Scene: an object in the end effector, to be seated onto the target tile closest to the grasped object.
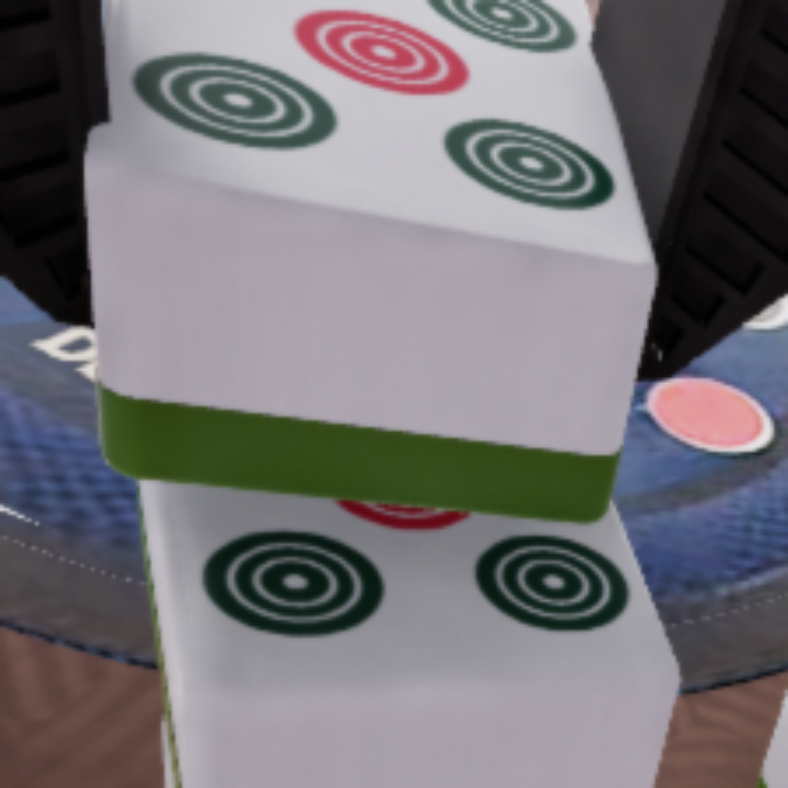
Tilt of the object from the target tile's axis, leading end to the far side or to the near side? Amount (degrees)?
0.7° to the far side
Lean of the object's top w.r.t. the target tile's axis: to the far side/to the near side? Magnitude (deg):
0.7° to the near side
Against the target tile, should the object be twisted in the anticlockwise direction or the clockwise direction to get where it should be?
anticlockwise
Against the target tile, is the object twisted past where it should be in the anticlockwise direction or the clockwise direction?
clockwise
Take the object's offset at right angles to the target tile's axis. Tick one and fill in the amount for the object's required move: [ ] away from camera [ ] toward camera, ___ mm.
Toward camera, 16 mm
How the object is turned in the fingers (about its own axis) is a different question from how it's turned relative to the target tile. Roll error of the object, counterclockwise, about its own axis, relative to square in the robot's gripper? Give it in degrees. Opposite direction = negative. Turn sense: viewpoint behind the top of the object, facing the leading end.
-5.3
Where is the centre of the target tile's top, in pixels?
x=401, y=482
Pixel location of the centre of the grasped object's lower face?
x=363, y=330
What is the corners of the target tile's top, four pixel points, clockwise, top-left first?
x=123, y=293, x=553, y=333, x=692, y=680, x=182, y=699
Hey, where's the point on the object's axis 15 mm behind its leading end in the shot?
x=374, y=172
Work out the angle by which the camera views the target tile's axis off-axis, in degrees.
52.9
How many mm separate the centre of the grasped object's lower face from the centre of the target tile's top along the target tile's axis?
4 mm
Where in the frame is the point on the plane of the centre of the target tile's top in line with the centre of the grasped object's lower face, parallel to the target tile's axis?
x=361, y=369
